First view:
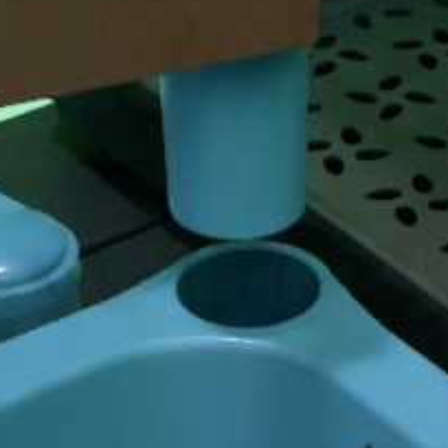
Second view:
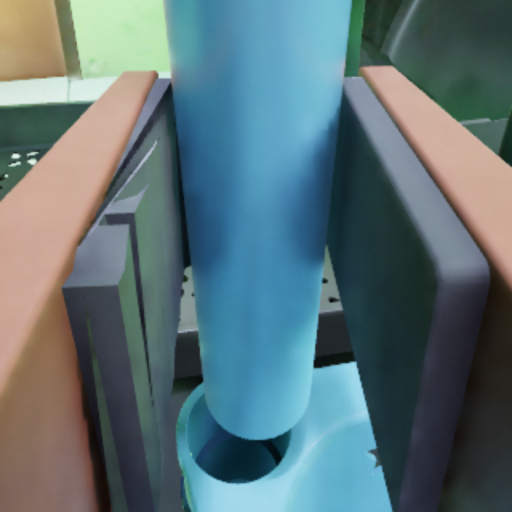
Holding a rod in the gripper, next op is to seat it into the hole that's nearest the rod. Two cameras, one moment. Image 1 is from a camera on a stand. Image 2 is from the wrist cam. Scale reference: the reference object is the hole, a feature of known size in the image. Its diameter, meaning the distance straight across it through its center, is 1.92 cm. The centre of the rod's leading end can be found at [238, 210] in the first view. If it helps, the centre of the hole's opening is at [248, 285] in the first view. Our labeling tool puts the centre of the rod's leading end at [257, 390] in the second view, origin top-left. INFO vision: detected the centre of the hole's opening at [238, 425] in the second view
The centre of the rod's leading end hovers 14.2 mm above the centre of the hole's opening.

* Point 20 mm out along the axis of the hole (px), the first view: [245, 154]
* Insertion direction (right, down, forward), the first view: [0.00, 0.78, 0.63]
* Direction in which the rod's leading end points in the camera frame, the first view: [0.01, 0.79, 0.61]
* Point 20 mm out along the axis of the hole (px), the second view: [238, 354]
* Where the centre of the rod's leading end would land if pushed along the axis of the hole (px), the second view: [256, 439]
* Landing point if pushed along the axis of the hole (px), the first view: [241, 301]

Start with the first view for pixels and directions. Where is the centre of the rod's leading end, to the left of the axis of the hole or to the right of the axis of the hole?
Left

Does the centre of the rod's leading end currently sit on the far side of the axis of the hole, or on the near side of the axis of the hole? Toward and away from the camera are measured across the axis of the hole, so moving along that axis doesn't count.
Near side

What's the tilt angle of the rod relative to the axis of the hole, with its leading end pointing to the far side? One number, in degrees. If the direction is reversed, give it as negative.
-1

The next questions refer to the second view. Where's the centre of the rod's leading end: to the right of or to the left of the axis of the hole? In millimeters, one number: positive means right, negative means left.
+3

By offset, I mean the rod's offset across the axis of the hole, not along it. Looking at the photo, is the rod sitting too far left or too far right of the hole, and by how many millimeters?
Too far right, 3 mm

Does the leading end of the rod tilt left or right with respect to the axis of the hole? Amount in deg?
Right, 1°
